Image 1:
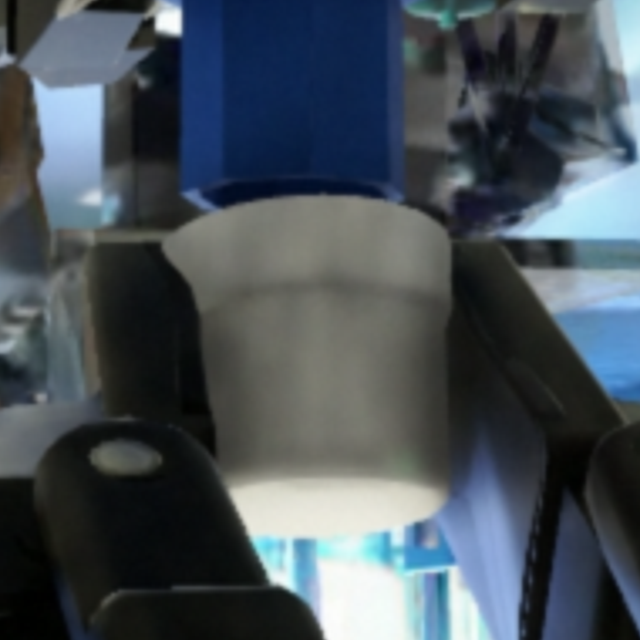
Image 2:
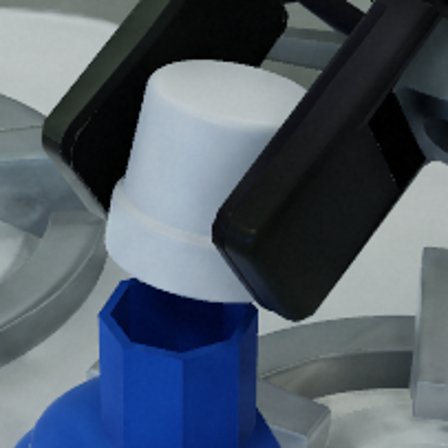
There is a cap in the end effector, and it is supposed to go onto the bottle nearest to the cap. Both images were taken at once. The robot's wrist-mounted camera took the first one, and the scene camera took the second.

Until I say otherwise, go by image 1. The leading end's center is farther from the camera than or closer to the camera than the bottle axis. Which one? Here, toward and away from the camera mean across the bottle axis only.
Closer
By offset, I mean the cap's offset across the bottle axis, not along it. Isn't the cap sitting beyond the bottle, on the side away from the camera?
No
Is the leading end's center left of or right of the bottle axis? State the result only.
Right
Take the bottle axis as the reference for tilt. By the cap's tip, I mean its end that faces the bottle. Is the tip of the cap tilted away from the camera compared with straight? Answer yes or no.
yes
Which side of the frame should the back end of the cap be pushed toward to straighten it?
Left
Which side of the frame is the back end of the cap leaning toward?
Right
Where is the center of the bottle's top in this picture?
[292, 196]
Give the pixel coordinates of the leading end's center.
[301, 252]
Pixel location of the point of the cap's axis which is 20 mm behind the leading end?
[316, 474]
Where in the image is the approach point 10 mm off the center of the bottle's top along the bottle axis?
[293, 306]
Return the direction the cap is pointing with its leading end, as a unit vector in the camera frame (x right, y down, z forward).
[0.01, -0.91, 0.40]
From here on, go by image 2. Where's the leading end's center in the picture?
[203, 257]
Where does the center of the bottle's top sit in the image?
[178, 311]
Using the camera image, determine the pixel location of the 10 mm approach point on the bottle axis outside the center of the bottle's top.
[178, 246]
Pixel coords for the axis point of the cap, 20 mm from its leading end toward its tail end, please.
[231, 112]
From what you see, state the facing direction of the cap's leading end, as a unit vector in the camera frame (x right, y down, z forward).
[-0.18, 0.89, 0.42]
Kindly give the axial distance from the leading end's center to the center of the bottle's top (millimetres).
6 mm
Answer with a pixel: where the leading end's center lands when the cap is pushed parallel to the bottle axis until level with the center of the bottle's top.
[203, 295]
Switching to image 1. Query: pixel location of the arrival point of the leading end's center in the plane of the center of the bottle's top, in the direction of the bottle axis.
[301, 186]
